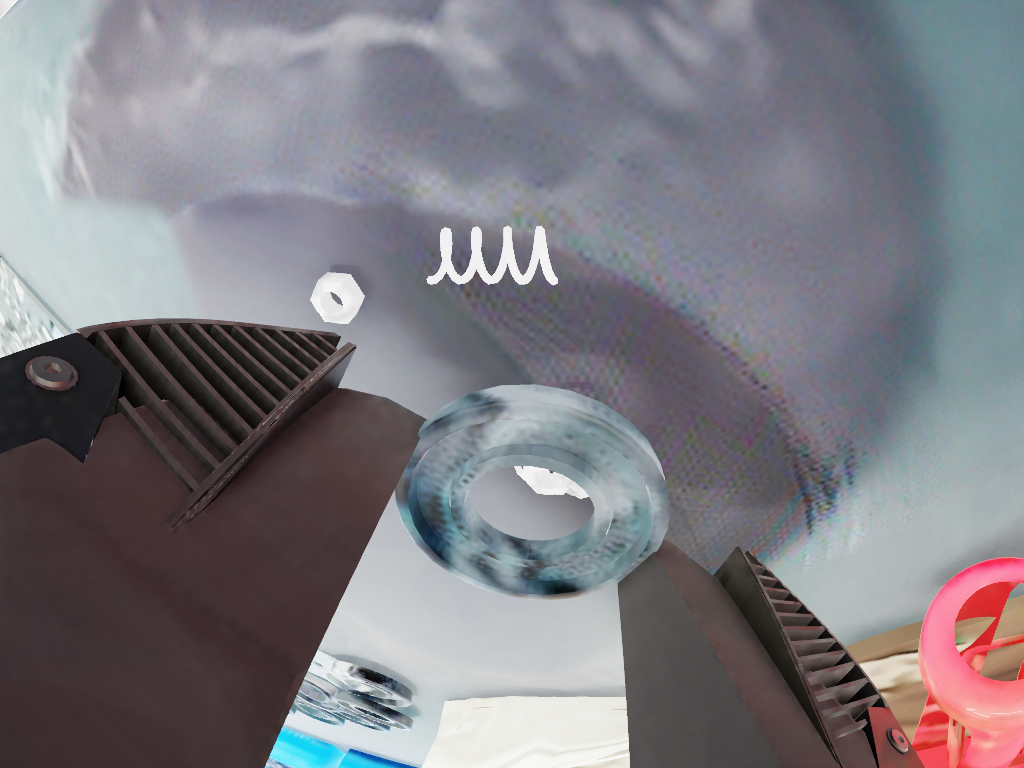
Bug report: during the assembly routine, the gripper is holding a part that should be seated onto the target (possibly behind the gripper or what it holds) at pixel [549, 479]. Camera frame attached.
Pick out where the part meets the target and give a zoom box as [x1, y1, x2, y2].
[350, 300, 720, 670]
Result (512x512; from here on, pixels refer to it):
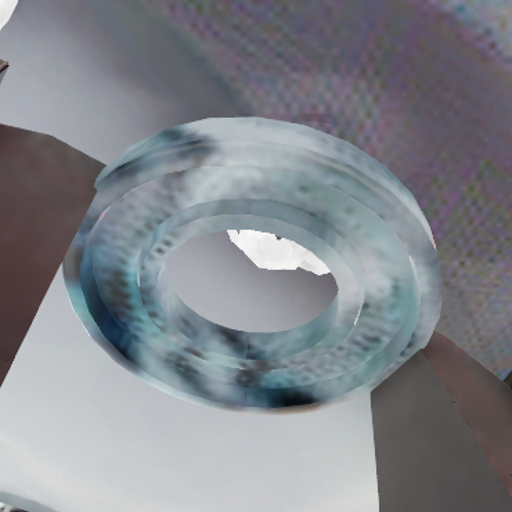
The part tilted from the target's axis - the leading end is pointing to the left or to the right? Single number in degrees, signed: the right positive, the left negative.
-2.7
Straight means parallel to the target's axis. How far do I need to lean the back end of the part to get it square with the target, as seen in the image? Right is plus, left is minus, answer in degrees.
-2.7°
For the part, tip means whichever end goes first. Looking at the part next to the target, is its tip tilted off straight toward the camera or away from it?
Its tip is tilted off away from the camera.
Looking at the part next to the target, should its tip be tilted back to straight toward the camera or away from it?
Its tip should be tilted back toward the camera.
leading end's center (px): [252, 273]
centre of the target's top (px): [275, 248]
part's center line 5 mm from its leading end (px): [247, 300]
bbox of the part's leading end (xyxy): [76, 116, 437, 385]
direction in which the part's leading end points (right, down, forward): [0.14, -0.51, 0.85]
